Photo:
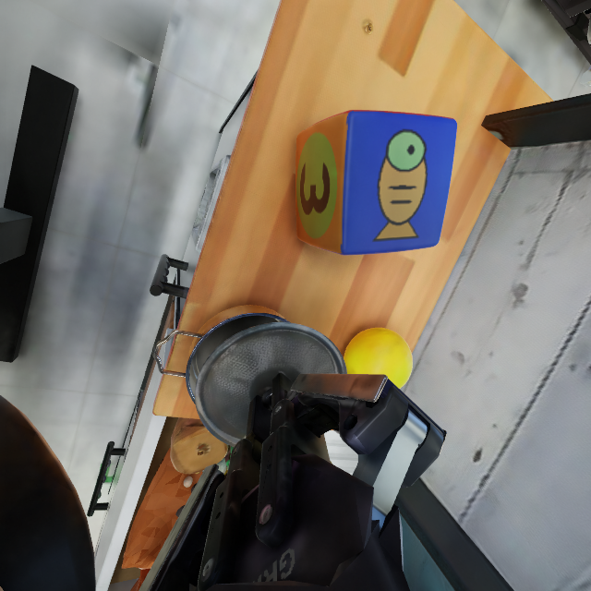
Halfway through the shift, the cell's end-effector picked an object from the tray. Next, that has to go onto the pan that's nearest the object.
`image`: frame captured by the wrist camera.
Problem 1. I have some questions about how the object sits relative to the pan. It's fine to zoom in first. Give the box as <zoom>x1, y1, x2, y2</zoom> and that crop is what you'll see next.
<zoom>120, 200, 450, 530</zoom>
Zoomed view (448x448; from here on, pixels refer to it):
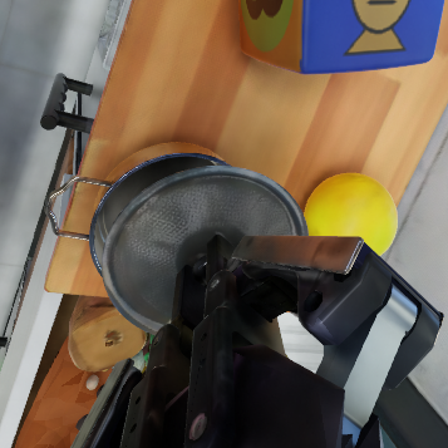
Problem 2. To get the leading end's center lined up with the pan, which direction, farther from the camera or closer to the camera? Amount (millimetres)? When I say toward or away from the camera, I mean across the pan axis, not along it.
10.5 mm farther
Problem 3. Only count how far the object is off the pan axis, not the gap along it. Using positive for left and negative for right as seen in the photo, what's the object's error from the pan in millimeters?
-9.3 mm
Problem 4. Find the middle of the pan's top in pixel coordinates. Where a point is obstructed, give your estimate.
(179, 232)
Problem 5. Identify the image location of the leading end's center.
(209, 257)
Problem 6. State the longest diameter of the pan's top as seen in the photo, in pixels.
175
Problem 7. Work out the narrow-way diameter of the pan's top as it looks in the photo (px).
143
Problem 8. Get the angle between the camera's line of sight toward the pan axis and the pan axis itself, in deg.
34
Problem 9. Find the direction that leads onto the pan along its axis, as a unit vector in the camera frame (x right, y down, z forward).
[-0.34, -0.31, 0.89]
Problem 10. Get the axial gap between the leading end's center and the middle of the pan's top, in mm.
46.4
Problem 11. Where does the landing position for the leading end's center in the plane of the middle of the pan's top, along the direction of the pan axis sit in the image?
(187, 210)
